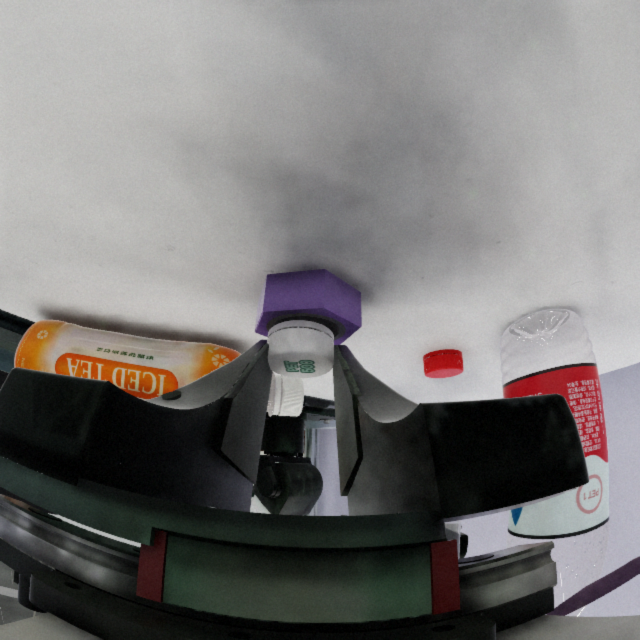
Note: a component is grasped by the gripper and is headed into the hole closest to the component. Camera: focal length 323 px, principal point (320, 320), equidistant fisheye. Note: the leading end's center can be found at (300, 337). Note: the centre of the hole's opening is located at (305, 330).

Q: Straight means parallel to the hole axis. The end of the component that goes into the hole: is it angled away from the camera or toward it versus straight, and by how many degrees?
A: Away from the camera, 8°
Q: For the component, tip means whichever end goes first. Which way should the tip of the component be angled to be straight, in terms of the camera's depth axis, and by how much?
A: Toward the camera, 8°
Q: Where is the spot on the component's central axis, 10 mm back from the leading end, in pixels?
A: (299, 357)
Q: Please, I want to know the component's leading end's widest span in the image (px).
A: 66 px
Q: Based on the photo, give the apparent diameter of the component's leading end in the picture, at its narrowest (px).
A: 32 px
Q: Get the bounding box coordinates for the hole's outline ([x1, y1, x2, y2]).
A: [272, 316, 339, 341]
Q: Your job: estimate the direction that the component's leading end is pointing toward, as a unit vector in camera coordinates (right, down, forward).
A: [0.01, -0.85, 0.52]
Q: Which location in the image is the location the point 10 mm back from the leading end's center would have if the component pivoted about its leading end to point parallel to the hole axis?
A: (299, 358)
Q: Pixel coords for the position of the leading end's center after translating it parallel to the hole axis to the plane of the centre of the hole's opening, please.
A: (301, 329)
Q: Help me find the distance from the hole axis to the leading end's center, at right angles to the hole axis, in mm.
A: 2.2 mm
